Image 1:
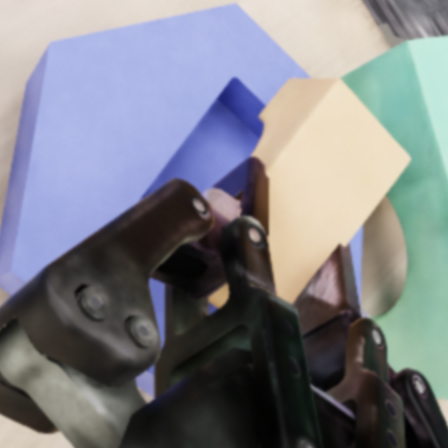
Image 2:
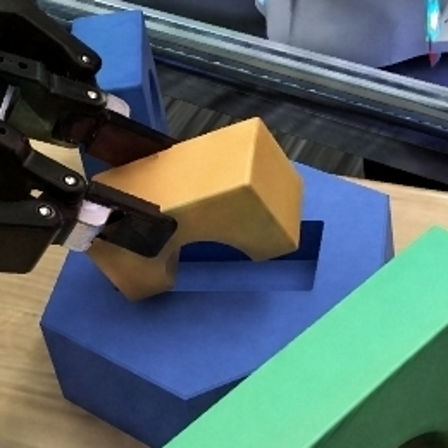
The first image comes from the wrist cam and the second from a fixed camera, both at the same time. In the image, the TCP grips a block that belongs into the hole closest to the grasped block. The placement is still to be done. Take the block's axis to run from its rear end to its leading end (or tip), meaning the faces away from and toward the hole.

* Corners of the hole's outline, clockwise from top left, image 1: (234, 75), (311, 147), (203, 314), (107, 238)
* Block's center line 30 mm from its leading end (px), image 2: (179, 193)
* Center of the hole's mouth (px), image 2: (221, 255)
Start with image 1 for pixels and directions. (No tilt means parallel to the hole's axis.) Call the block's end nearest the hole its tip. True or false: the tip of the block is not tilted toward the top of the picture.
False
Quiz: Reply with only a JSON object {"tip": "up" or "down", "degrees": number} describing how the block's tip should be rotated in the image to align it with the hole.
{"tip": "down", "degrees": 16}
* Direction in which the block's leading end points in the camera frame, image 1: [-0.40, -0.14, 0.91]
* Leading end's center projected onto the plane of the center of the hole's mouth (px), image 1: (240, 199)
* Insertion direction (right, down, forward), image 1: [-0.51, 0.19, 0.84]
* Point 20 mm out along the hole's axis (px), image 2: (213, 217)
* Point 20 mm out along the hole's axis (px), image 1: (244, 177)
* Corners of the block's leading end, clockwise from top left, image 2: (143, 235), (305, 181), (301, 250), (130, 304)
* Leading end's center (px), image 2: (217, 242)
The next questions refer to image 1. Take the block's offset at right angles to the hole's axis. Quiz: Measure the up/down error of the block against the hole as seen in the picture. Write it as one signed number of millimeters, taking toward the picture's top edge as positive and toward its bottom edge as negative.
-6.5 mm
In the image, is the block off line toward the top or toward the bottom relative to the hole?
Toward the bottom
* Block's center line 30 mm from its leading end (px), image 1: (294, 206)
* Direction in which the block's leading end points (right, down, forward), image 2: [0.46, 0.69, 0.56]
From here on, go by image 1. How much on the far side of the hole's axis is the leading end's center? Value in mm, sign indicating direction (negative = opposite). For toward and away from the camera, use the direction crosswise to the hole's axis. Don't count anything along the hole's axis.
6.7
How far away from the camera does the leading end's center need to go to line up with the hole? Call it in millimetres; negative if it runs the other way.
-6.7
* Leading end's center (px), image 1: (259, 192)
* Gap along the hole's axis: 14.5 mm
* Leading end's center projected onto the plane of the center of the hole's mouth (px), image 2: (223, 269)
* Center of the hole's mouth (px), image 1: (219, 188)
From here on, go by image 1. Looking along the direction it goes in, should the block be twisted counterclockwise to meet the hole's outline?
No.
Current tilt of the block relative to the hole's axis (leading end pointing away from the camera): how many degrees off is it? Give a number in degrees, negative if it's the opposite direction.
14
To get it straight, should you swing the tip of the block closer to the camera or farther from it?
closer
